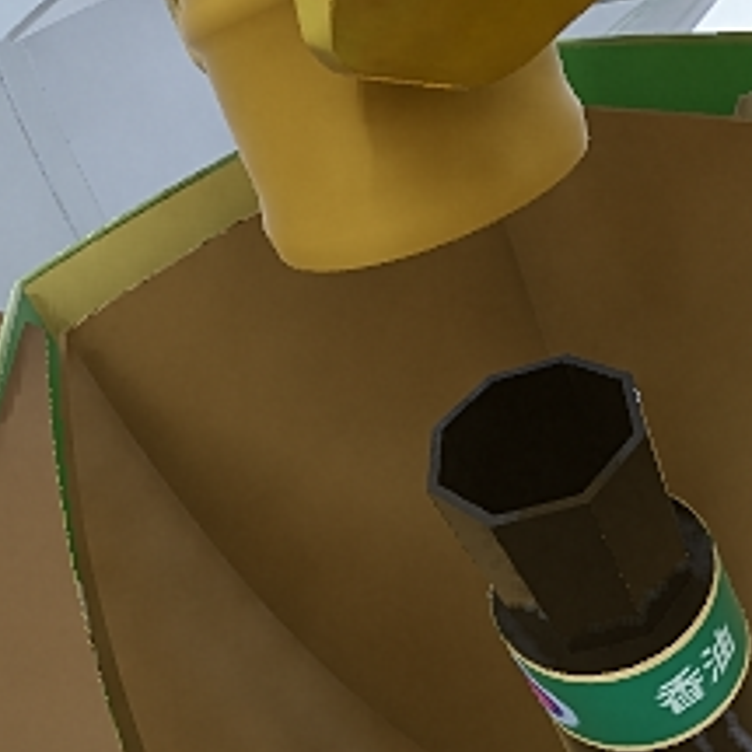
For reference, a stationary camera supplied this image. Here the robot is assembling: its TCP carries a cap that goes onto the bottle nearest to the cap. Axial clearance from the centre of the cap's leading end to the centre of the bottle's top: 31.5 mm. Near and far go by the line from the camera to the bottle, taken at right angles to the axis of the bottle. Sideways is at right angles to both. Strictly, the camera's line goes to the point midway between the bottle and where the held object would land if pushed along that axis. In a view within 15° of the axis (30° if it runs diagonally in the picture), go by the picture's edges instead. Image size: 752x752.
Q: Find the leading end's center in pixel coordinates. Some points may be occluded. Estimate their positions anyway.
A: (428, 181)
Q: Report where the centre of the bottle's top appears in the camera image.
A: (531, 431)
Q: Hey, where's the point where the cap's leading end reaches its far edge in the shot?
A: (412, 143)
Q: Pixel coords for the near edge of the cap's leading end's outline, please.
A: (452, 240)
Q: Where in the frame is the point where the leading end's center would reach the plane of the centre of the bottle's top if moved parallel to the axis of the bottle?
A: (524, 408)
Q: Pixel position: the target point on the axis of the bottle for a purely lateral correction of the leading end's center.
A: (430, 196)
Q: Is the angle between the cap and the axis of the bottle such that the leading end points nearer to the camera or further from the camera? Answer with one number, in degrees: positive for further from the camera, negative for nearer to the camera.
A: -1
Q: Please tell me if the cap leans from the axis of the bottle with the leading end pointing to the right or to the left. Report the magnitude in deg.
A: Left, 1 degree
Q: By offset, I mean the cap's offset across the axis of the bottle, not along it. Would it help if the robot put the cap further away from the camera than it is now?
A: No
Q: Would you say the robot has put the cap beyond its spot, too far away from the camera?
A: Yes
